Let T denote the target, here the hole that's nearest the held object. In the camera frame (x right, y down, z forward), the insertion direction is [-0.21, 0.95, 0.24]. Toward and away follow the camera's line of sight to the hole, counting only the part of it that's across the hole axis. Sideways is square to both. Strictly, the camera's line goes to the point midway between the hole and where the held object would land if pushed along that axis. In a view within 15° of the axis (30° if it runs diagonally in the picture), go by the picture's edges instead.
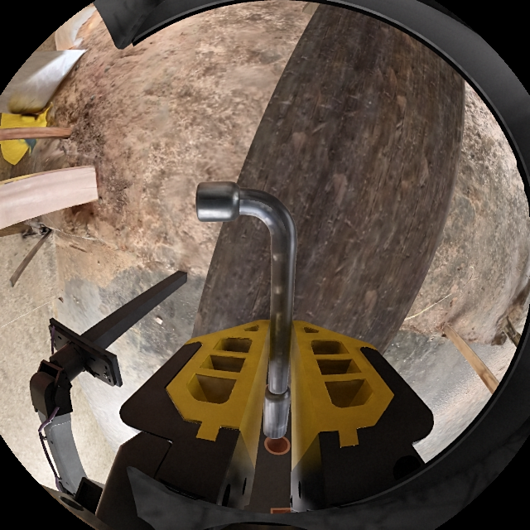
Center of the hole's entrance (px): (277, 444)
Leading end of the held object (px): (274, 430)
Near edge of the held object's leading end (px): (270, 439)
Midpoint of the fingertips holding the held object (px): (281, 329)
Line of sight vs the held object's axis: 34°
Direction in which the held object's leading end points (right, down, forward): [0.01, 0.98, 0.20]
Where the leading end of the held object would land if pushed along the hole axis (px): (263, 452)
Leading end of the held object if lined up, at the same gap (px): (290, 421)
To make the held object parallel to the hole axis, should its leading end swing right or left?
Left
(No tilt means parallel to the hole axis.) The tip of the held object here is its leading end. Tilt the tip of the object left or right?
Left
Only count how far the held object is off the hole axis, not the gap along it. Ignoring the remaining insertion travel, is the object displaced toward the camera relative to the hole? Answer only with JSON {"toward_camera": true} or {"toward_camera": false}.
{"toward_camera": true}
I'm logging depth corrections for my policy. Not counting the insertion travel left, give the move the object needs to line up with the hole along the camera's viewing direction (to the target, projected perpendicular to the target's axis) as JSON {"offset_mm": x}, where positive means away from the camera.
{"offset_mm": 12}
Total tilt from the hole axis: 13°
